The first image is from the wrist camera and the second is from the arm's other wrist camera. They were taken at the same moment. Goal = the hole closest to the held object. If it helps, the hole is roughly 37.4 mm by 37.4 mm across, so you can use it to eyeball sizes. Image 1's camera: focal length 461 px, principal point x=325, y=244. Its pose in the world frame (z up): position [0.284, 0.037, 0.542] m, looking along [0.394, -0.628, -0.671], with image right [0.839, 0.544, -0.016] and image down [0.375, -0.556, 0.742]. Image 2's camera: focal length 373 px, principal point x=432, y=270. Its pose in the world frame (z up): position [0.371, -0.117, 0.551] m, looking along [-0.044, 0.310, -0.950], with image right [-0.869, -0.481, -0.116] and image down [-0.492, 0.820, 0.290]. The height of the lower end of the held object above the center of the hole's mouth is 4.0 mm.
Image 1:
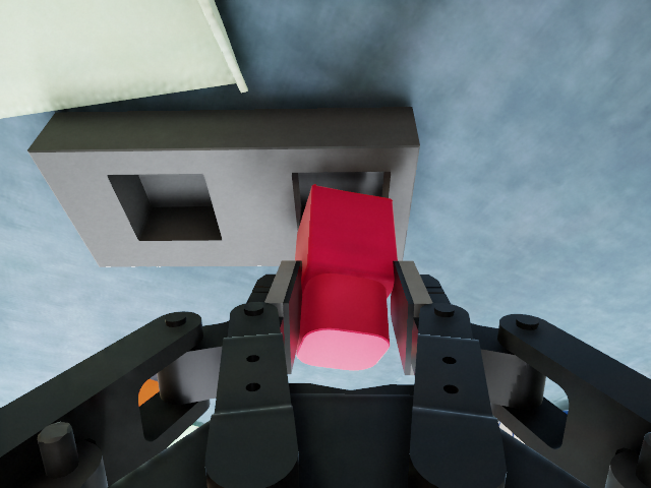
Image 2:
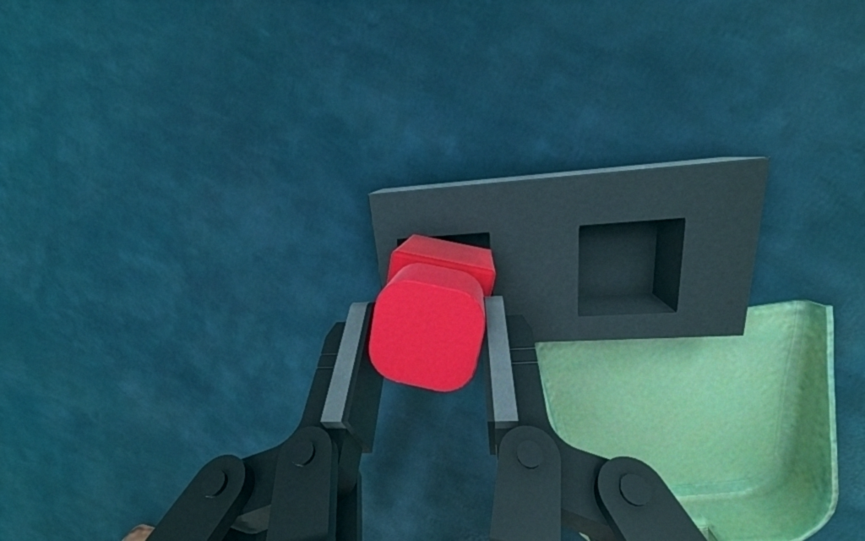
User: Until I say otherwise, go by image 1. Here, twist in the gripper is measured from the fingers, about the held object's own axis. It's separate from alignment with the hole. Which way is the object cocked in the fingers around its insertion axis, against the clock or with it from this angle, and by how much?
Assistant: With the clock, 15°
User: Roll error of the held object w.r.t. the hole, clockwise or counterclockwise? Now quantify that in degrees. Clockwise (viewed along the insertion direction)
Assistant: Clockwise, 15 degrees
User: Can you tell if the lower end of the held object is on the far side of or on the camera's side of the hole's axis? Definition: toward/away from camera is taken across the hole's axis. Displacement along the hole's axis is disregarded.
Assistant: Far side
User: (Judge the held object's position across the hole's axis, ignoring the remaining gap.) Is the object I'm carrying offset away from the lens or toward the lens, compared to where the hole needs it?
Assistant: It's offset away from the lens.
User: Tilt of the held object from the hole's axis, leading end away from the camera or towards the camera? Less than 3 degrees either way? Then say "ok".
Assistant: Towards
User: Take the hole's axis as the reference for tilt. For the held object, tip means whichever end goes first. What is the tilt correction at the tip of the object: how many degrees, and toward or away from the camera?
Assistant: 4° away from the camera
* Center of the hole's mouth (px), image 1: x=341, y=208
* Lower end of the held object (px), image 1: x=342, y=218
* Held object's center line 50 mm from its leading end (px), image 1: x=342, y=330
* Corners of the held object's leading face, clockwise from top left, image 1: x=312, y=183, x=393, y=198, x=367, y=247, x=296, y=235
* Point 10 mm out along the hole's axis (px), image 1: x=341, y=226
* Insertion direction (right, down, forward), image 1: [0.02, -0.74, 0.67]
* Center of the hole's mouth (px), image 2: x=446, y=280
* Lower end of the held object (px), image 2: x=444, y=279
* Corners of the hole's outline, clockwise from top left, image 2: x=396, y=238, x=489, y=232, x=494, y=320, x=407, y=323
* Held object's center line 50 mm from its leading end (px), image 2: x=428, y=326
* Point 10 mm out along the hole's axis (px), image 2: x=444, y=288
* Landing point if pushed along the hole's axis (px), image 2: x=444, y=276
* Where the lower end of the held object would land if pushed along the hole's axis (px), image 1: x=342, y=211
